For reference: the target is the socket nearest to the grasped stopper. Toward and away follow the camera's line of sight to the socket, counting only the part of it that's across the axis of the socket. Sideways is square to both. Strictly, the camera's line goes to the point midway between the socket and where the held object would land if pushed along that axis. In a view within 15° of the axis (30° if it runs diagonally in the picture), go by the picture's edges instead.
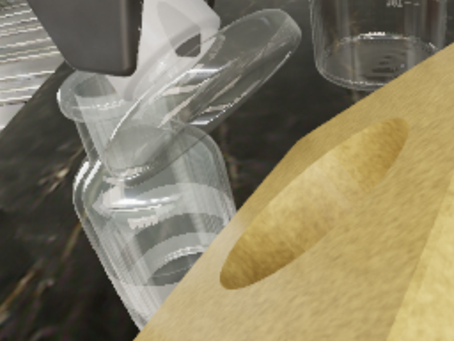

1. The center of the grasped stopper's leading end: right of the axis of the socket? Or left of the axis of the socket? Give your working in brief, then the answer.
Leading end at [215, 114], socket at [309, 198]
Gap along the axis ≈ 19.9 mm
Pushed straight in, it lands at [295, 205]
Its miss has a component of 15.4 px left
Scale that way ≈ 6.08 px/mm
Offset = 15.4 / 6.08 = 2.5 mm
Answer: left
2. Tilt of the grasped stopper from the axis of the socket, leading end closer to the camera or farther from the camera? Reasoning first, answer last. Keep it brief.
If it were straight, the grasped stopper would be seen about 90° from end-on
It's seen about 97° from end-on
Its tail end leans 97 - 90 = 7° farther from the camera, so its leading end points closer to the camera
Answer: closer
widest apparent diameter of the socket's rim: 248 px
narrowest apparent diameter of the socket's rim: 63 px
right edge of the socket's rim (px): [398, 117]
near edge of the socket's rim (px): [337, 225]
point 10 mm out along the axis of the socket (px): [268, 151]
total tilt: 6 degrees
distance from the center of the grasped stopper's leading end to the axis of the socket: 3.4 mm
